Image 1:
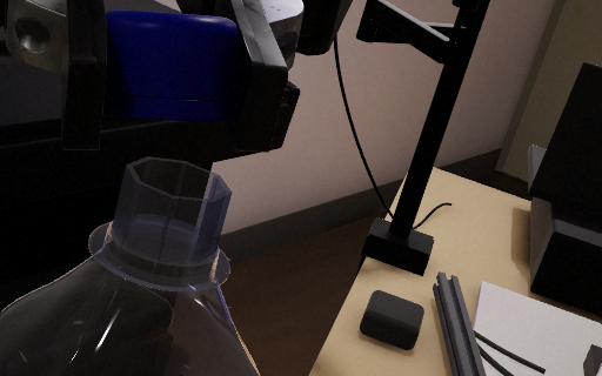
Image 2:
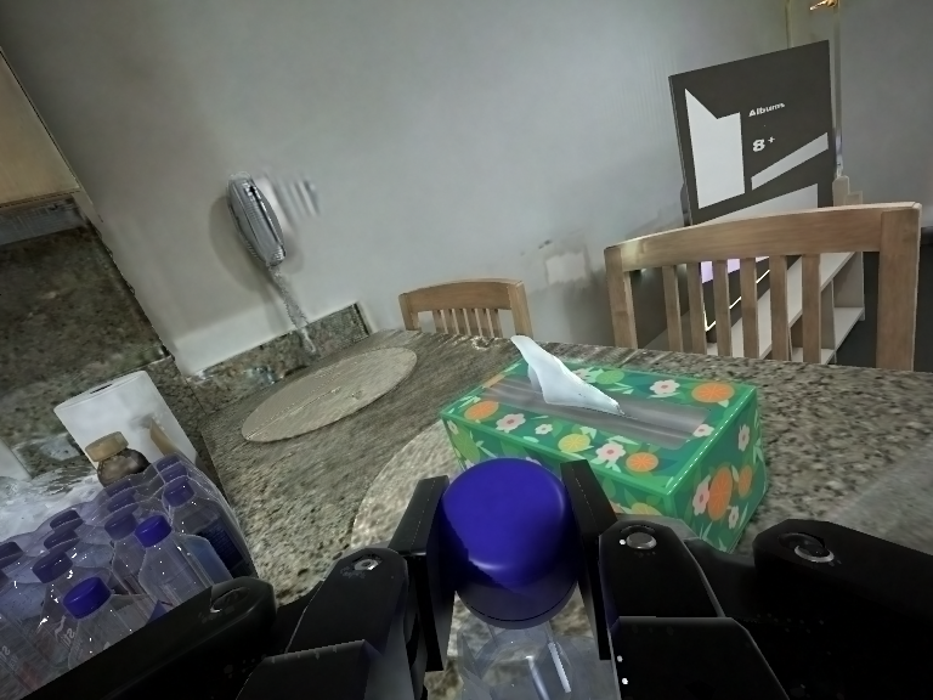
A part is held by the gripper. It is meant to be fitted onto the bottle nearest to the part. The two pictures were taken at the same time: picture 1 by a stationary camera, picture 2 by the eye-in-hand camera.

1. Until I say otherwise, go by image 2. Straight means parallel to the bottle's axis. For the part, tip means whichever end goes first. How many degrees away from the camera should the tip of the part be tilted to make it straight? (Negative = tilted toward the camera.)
-16°
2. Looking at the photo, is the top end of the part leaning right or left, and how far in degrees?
Right, 4°
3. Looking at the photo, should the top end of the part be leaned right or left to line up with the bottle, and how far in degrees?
Left, 4°
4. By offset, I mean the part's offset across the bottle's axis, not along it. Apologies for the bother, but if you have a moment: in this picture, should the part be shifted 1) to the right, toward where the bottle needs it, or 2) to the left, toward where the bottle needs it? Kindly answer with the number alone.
2
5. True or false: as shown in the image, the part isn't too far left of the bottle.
True
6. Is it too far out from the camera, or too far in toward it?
Too far out from the camera, 3.3 mm.
